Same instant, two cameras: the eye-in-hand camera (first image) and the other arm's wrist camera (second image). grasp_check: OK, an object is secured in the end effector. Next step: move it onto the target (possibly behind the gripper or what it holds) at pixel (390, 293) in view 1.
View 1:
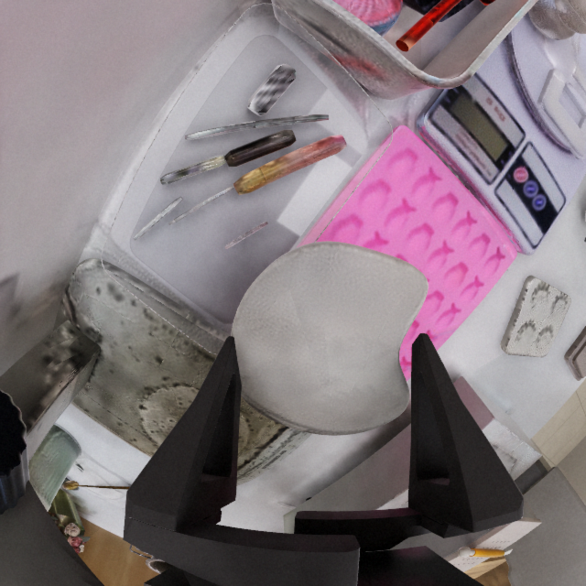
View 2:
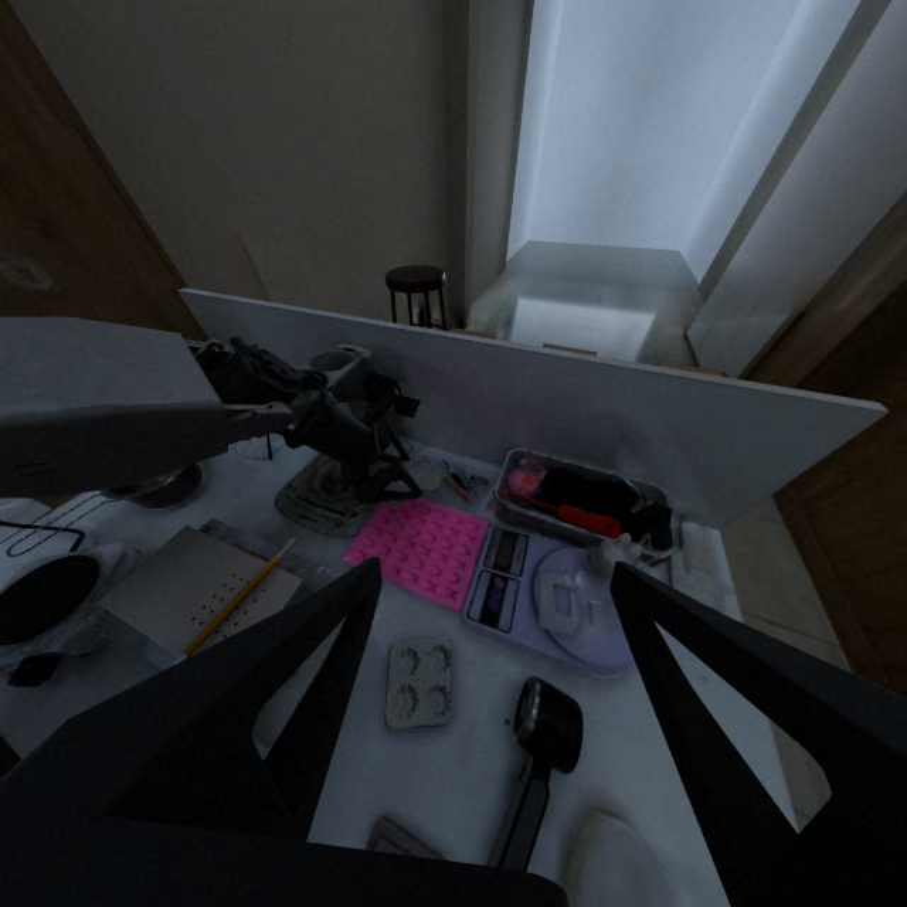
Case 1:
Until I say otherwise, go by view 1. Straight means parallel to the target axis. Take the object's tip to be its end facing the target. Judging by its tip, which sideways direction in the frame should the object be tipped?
Left
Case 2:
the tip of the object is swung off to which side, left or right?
right
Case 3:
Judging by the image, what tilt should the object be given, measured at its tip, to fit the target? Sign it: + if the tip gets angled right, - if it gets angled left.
-9°
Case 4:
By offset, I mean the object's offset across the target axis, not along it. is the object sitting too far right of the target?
no
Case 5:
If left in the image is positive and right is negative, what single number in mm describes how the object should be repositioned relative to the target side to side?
-55 mm
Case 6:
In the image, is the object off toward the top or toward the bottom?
Top
